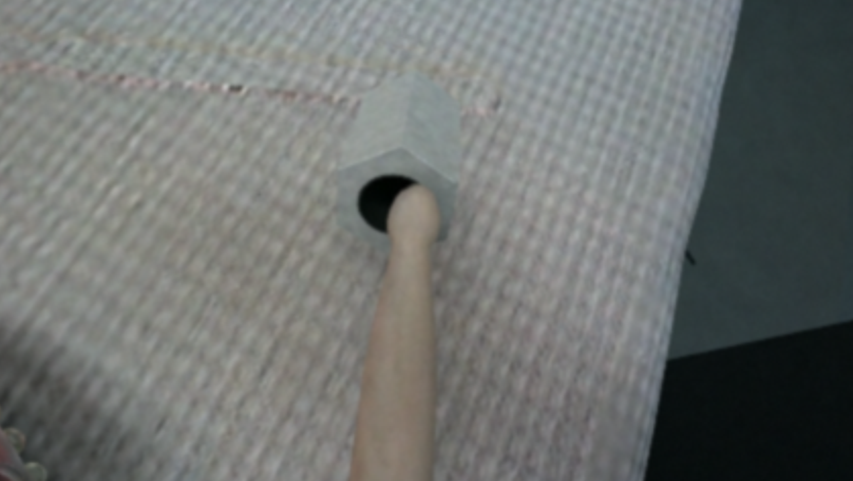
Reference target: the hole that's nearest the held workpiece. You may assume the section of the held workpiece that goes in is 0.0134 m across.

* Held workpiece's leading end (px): (417, 190)
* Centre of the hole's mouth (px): (394, 206)
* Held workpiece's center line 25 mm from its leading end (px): (409, 268)
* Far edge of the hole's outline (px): (390, 233)
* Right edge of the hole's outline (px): (429, 211)
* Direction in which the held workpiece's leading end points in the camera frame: [0.13, -0.83, 0.53]
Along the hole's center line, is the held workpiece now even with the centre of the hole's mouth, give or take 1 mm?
Yes
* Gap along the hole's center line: 1 mm
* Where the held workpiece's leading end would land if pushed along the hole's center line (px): (417, 189)
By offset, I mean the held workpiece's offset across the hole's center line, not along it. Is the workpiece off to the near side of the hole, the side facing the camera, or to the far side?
near
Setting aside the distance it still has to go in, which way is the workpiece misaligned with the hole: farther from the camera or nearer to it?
Nearer
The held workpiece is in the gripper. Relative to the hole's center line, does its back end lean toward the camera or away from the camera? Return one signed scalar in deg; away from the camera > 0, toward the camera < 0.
14
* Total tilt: 14°
